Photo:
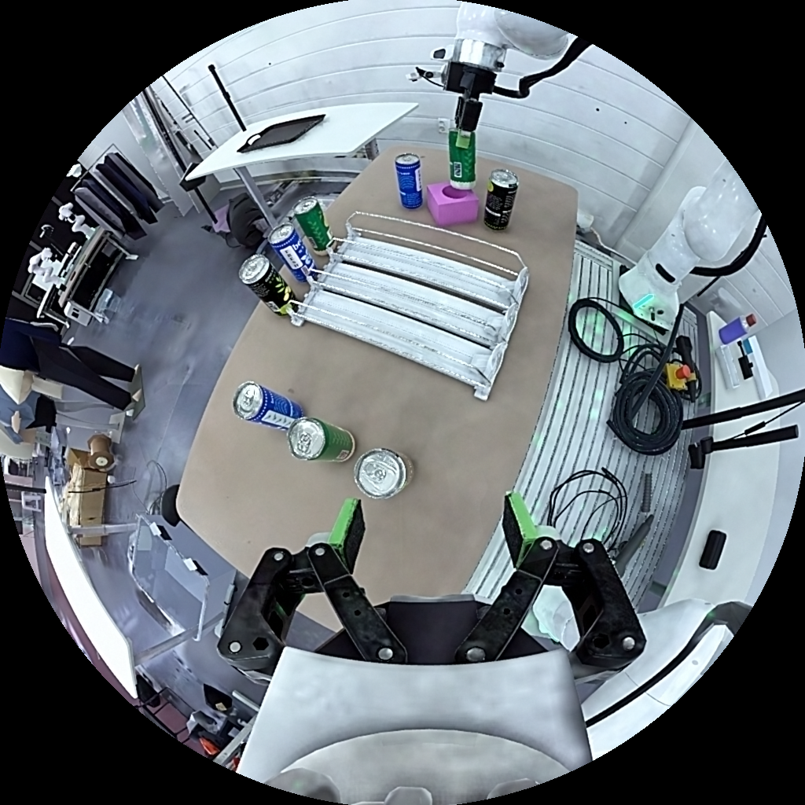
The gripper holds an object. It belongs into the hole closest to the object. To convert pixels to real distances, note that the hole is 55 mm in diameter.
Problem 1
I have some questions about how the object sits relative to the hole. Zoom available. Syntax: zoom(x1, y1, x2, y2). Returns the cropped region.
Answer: zoom(410, 110, 510, 210)
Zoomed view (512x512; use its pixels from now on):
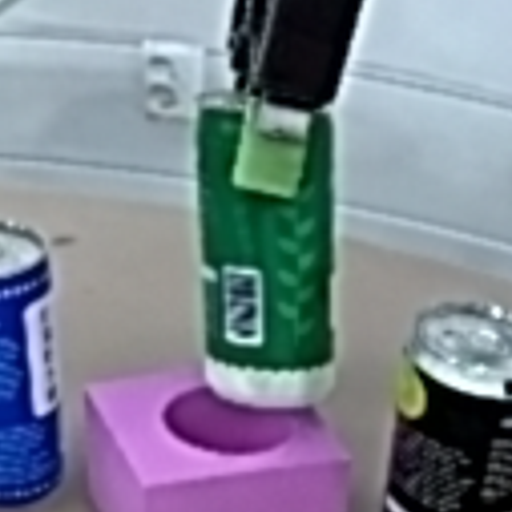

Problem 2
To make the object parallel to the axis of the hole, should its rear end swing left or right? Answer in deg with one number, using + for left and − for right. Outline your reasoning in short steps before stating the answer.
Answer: Leading end at (270, 390)
50 mm back along its center line: (269, 282)
If it were straight, that would be at (275, 293)
The difference has a component of 6.6 px left
At about 2.59 px/mm, that's 6.6 / 2.59 = 2.5 mm
Its rear end leans asin(2.5 / 50) = 3° that way, so its leading end points right
Final answer: -3

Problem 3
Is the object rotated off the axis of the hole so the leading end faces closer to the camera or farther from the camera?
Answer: closer
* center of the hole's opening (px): (229, 418)
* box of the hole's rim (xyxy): [162, 385, 296, 455]
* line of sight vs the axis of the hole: 55°
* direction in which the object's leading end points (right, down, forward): [0.12, 0.44, 0.89]
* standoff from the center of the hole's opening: 12.0 mm
